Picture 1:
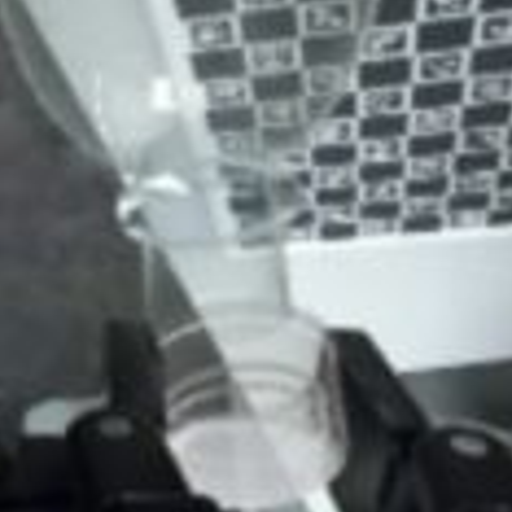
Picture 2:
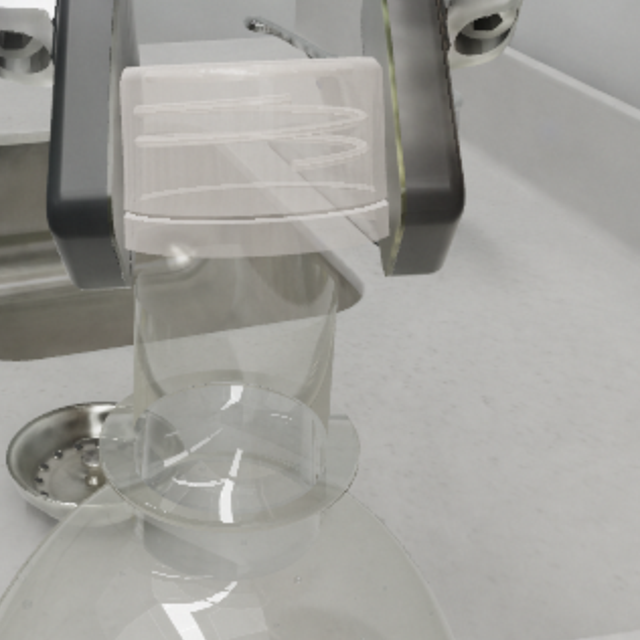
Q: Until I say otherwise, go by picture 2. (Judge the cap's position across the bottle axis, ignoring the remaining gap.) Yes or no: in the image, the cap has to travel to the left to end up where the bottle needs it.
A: Yes
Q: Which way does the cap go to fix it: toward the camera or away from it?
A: Toward the camera, 1 mm.
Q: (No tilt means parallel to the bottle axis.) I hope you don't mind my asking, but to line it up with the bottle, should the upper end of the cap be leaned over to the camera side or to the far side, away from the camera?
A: Camera side
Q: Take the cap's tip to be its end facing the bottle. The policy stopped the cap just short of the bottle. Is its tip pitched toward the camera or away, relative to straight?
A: Its tip is pitched toward the camera.
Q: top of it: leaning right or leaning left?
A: left
